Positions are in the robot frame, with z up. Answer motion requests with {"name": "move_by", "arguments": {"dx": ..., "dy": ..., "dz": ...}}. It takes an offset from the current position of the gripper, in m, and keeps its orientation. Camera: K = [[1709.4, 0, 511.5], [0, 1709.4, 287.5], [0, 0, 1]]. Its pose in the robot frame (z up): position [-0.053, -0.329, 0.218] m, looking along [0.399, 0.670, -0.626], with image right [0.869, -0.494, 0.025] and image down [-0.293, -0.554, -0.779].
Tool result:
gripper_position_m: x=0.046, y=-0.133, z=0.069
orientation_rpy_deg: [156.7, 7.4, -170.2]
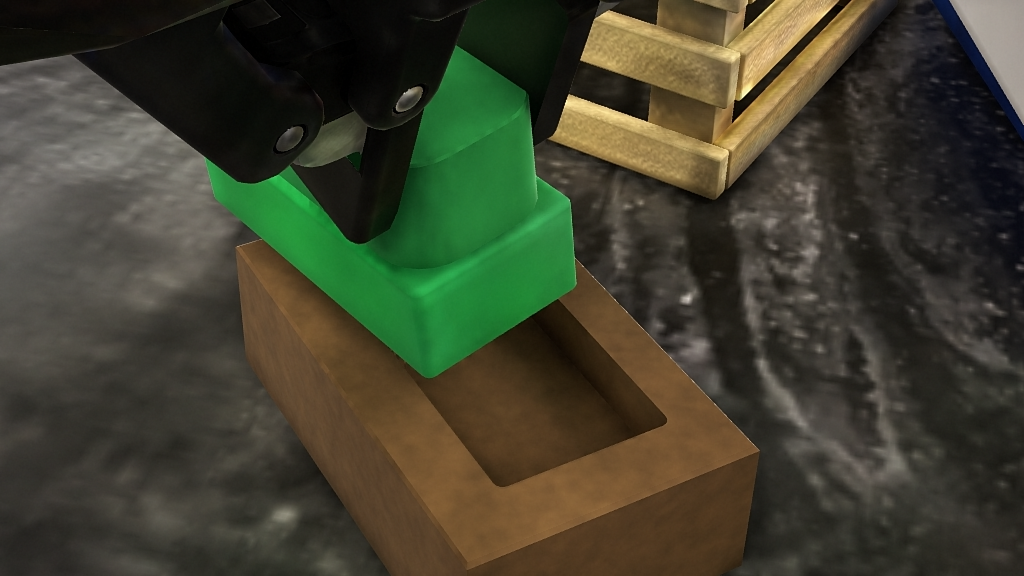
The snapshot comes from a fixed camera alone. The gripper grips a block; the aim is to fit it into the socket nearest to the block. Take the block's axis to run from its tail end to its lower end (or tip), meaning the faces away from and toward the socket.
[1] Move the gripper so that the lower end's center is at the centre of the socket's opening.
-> {"name": "move_by", "arguments": {"dx": 0.011, "dy": -0.015, "dz": -0.015}}

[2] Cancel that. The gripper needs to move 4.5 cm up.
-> {"name": "move_by", "arguments": {"dx": 0.000, "dy": 0.000, "dz": 0.045}}
